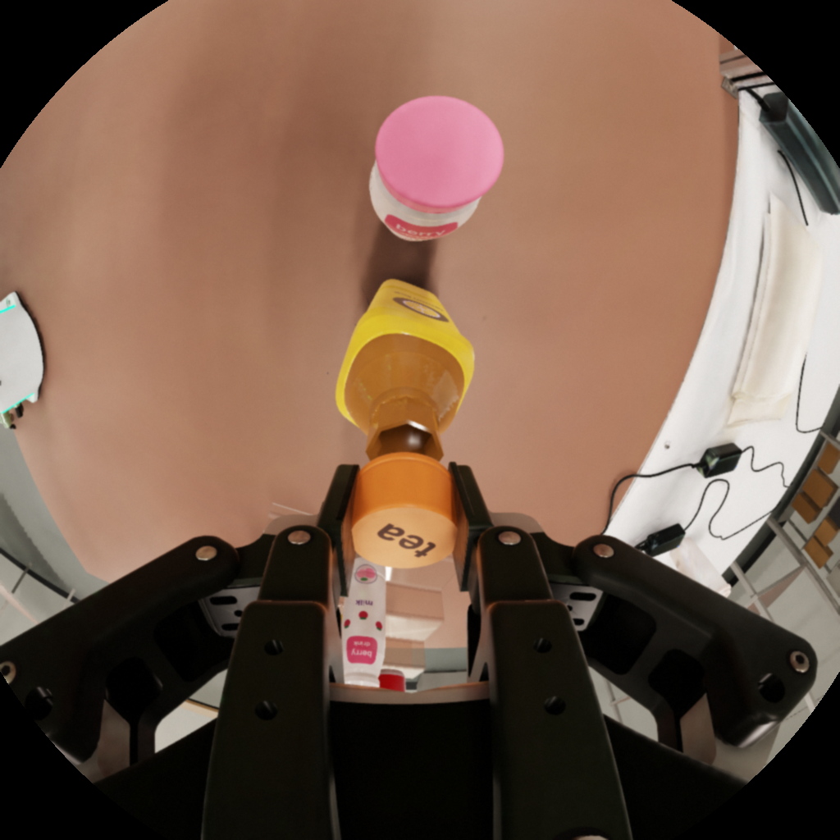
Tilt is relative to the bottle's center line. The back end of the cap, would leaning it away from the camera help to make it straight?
No
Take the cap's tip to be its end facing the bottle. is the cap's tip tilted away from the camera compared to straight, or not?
no
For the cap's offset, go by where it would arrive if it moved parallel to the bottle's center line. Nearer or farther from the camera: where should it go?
nearer
